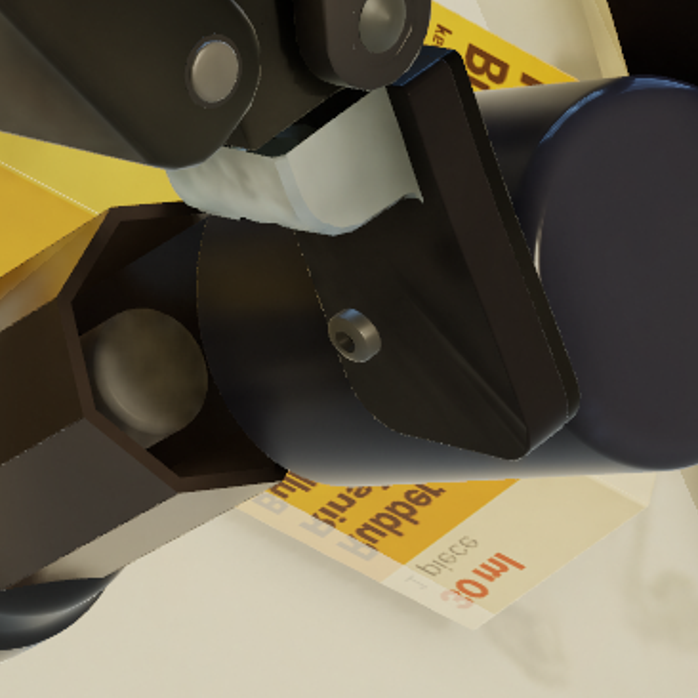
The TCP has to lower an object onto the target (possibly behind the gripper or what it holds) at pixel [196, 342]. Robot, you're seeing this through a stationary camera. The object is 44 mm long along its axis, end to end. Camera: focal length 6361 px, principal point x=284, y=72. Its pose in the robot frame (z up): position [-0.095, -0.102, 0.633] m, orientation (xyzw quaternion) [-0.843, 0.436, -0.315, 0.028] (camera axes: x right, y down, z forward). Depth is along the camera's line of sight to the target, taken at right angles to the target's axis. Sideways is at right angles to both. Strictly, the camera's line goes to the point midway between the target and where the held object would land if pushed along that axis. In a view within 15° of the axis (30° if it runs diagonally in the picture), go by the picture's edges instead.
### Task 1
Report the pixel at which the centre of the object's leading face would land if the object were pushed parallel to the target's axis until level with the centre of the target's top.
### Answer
x=316, y=312
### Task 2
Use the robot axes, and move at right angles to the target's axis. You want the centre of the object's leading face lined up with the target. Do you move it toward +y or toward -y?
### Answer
+y
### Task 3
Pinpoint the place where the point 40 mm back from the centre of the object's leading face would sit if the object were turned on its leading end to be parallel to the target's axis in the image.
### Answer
x=585, y=158
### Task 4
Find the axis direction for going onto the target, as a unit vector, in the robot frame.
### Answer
[0.00, 0.00, -1.00]
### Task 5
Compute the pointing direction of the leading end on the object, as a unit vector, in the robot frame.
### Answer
[0.11, 0.25, -0.96]
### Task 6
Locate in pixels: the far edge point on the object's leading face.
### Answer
x=474, y=220
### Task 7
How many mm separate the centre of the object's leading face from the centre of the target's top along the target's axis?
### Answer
5.1 mm
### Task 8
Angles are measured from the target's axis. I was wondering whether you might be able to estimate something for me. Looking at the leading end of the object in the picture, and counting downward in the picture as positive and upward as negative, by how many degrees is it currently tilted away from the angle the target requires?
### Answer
-16.0°
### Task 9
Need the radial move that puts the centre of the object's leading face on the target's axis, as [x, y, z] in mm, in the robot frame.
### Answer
[-10.7, 8.4, 0.0]
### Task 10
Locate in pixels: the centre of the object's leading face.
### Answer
x=344, y=296
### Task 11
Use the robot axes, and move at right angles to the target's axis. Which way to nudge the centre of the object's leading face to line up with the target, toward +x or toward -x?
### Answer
-x
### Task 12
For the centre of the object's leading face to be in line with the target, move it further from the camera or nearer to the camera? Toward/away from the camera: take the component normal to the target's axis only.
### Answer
nearer
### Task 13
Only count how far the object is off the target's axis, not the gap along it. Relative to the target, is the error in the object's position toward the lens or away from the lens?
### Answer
Away from the lens
